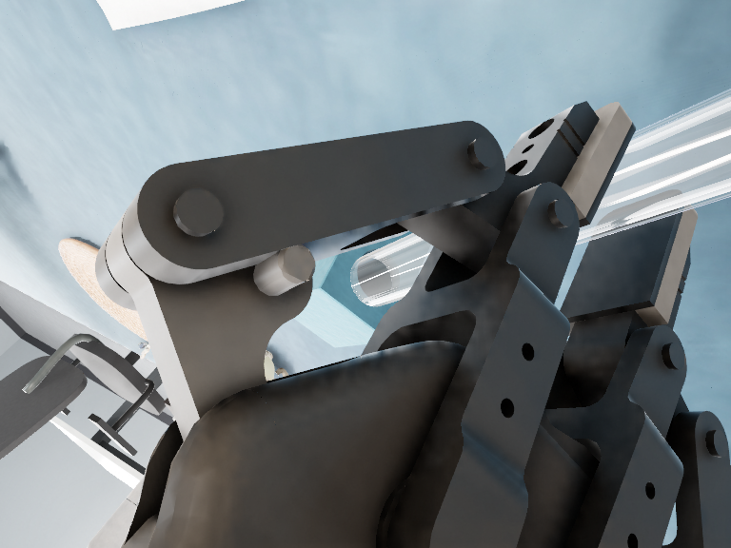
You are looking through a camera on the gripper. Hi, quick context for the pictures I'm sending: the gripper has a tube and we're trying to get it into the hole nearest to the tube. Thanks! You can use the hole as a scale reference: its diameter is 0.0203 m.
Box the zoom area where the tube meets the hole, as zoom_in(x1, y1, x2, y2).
zoom_in(310, 200, 460, 350)
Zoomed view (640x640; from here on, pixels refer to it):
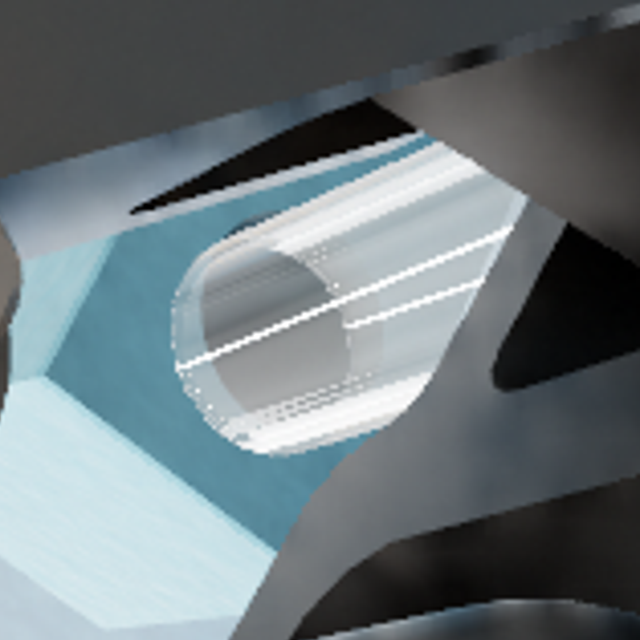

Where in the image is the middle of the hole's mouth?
[294, 321]

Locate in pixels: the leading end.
[265, 344]

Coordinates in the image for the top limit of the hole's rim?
[265, 211]

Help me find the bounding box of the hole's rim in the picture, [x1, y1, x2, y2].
[201, 210, 383, 434]

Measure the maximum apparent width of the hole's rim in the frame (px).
227 px

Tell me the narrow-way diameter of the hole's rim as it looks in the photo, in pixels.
178 px

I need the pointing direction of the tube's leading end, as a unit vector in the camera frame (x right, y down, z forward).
[-0.55, 0.22, 0.81]

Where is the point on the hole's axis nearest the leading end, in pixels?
[308, 317]

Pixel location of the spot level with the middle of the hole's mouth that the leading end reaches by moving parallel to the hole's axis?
[251, 348]

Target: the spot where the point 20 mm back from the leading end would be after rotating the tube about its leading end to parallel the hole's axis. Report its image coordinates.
[414, 307]

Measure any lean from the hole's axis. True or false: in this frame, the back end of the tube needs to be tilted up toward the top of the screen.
False

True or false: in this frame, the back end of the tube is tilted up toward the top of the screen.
True

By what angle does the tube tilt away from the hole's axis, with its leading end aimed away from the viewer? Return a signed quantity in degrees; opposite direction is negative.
2

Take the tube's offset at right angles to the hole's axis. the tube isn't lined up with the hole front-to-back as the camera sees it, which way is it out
forward, toward the camera

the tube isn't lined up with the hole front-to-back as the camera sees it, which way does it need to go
back, away from the camera

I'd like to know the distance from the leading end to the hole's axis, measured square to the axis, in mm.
6 mm
